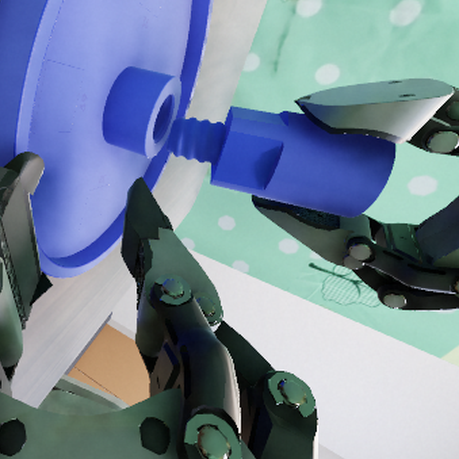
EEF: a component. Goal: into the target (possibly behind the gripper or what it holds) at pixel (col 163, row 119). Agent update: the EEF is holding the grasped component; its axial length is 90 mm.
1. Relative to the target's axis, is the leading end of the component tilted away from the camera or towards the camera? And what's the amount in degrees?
towards, 13°

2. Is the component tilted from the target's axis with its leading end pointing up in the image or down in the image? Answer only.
down

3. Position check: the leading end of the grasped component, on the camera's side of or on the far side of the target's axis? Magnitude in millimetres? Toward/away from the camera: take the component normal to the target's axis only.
Unclear from this view: somewhere between 2.0 mm to the camera's side and 9.0 mm to the far side. I'd look again from closer, or from another side.

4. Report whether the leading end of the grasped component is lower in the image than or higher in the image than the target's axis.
lower
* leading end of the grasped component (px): [169, 134]
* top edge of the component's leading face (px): [174, 117]
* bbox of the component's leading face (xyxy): [165, 117, 174, 150]
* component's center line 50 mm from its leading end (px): [270, 154]
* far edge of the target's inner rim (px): [170, 121]
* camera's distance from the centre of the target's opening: 19.0 cm
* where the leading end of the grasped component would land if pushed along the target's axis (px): [160, 131]
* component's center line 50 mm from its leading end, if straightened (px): [269, 164]
